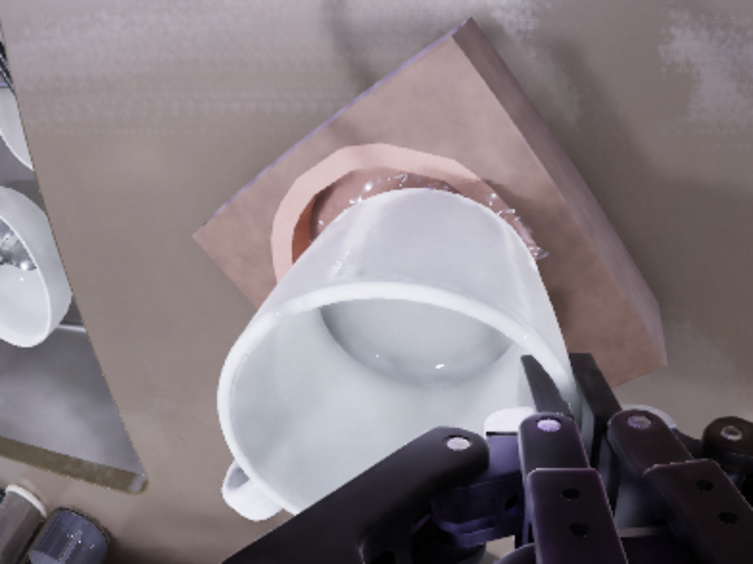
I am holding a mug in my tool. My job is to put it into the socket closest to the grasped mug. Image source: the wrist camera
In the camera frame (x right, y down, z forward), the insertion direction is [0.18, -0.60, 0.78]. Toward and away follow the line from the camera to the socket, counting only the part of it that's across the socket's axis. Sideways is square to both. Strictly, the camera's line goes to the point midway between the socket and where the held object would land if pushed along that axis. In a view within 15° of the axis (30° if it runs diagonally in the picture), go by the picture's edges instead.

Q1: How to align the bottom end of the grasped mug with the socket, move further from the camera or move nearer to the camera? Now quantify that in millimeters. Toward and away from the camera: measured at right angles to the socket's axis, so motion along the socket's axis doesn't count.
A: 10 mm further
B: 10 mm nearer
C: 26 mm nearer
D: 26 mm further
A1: A

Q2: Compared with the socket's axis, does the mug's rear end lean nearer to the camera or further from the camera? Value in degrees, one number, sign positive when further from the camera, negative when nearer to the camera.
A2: -3

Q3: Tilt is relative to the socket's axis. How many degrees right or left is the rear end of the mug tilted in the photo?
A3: 6° right.

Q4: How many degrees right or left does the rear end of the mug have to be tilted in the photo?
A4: 6° left.
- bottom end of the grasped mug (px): (425, 287)
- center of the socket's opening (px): (398, 276)
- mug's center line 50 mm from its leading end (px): (407, 389)
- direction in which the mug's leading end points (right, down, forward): [0.07, -0.61, 0.79]
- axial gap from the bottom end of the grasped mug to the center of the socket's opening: 14 mm
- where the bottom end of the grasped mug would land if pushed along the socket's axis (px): (433, 266)
